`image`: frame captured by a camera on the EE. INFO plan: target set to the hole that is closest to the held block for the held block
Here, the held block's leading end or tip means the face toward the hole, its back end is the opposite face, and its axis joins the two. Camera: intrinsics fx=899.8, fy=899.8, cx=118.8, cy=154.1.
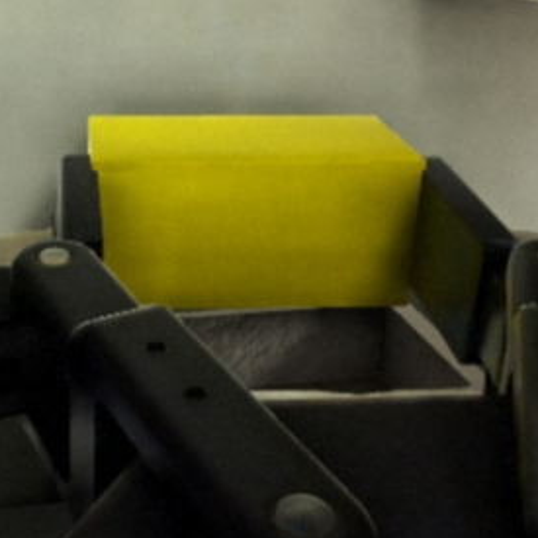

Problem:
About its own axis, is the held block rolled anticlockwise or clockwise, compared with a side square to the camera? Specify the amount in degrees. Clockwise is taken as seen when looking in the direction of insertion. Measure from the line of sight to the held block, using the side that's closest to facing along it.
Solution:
Anticlockwise, 12°
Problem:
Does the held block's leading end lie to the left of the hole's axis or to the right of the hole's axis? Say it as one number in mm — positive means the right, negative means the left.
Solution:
-7.0
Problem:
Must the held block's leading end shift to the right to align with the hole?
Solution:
Yes
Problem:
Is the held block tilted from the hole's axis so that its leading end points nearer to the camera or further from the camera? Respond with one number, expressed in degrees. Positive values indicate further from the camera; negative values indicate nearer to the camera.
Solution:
2
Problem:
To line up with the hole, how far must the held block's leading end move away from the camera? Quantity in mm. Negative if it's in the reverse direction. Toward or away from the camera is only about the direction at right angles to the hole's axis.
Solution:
-13.1
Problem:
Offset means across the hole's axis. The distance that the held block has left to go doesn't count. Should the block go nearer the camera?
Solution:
Yes
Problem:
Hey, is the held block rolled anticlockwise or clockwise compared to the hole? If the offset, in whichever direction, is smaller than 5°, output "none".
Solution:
Clockwise
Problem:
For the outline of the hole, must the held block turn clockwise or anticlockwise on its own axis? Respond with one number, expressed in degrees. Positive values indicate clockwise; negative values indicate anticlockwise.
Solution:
-7
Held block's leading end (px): [237, 274]
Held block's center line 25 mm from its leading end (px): [244, 156]
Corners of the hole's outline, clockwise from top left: [90, 324], [387, 302], [472, 385], [117, 417]
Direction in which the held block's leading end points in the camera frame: [-0.01, 0.95, 0.32]
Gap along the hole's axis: 9.7 mm
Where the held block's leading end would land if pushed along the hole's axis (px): [235, 318]
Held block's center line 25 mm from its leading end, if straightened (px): [243, 155]
